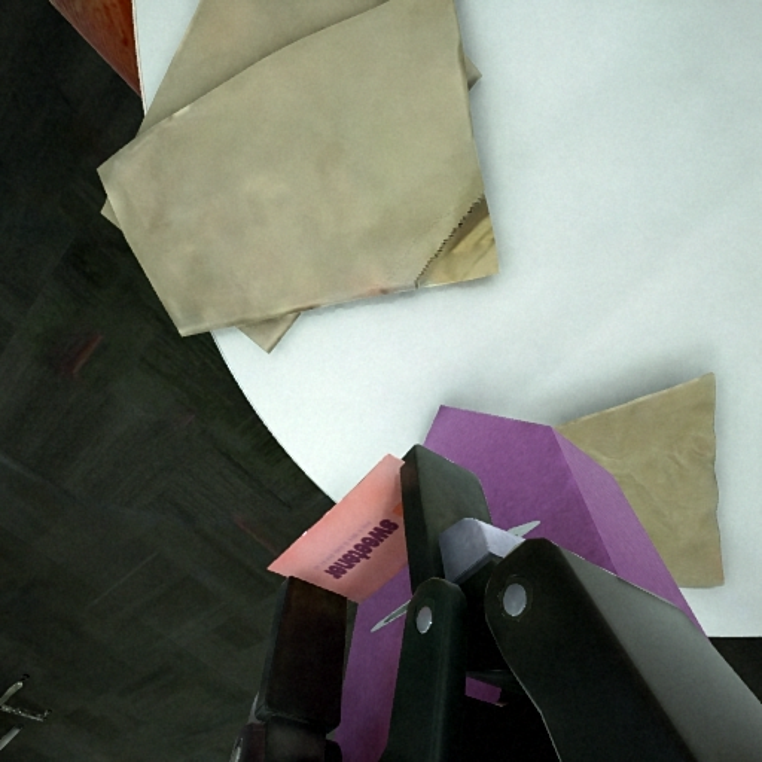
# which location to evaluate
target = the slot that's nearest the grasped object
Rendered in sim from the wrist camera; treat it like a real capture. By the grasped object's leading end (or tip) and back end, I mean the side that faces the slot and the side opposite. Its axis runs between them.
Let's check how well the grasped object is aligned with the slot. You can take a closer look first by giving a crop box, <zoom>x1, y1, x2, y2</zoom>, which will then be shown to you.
<zoom>270, 340, 630, 700</zoom>
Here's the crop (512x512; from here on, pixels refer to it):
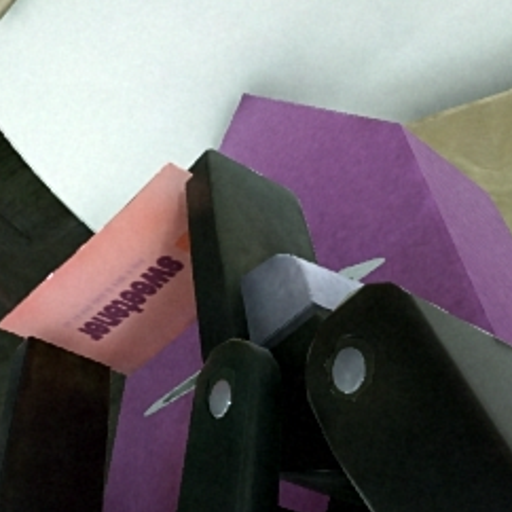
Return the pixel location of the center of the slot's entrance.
x=247, y=347
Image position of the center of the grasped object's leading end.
x=206, y=313
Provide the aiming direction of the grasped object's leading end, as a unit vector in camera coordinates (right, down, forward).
[0.82, 0.48, 0.31]
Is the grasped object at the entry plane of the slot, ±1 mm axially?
No
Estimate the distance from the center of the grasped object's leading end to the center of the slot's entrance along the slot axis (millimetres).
15
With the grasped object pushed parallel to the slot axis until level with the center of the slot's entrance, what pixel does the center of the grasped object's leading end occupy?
x=259, y=347
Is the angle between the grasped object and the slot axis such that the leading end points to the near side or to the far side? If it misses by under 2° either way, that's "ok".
Far side
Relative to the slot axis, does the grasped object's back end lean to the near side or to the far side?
Near side
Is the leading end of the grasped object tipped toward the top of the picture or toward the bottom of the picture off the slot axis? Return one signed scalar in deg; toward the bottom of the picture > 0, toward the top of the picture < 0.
-7.8
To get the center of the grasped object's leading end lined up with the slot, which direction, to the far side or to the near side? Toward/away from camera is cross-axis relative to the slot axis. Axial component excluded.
Far side
